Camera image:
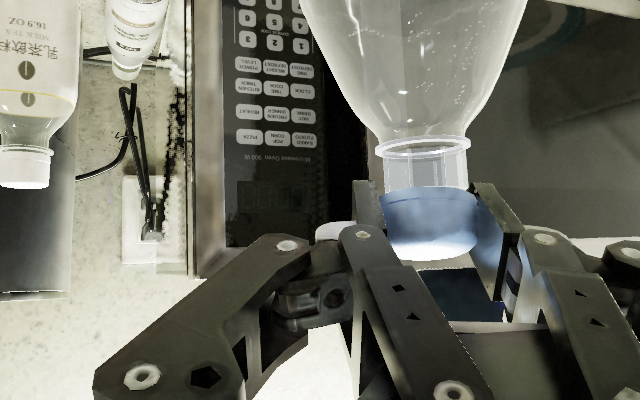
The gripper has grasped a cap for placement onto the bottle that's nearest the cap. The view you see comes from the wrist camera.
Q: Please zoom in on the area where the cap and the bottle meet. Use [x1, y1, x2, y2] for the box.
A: [330, 130, 490, 290]
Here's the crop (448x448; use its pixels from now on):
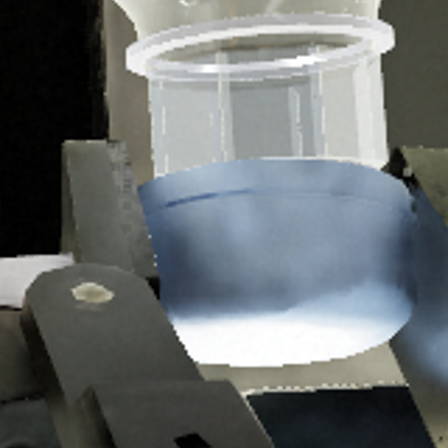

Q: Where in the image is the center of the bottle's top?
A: (267, 175)

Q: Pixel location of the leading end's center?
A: (260, 203)

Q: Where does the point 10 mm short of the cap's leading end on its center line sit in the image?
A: (264, 288)

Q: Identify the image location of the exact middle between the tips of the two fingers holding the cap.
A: (247, 221)

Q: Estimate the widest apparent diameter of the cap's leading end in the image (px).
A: 291

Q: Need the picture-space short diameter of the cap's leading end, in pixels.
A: 90

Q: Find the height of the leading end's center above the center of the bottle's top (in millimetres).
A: 3.1

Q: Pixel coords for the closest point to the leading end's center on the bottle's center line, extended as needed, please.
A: (268, 202)

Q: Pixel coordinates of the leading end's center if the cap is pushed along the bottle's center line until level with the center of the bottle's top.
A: (259, 176)

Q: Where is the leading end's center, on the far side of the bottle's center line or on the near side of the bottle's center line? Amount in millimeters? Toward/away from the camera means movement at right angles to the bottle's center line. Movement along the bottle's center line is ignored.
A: Hard to tell from this view: somewhere between 3.0 mm to the near side and 9.0 mm to the far side. I'd look again from closer, or from another side.

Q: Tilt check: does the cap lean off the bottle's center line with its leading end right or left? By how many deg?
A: 0.5° right

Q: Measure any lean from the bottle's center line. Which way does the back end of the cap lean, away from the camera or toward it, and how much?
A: Toward the camera, 12.5 degrees.

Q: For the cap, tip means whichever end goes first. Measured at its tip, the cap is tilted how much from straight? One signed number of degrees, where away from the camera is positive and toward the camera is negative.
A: +12.5°
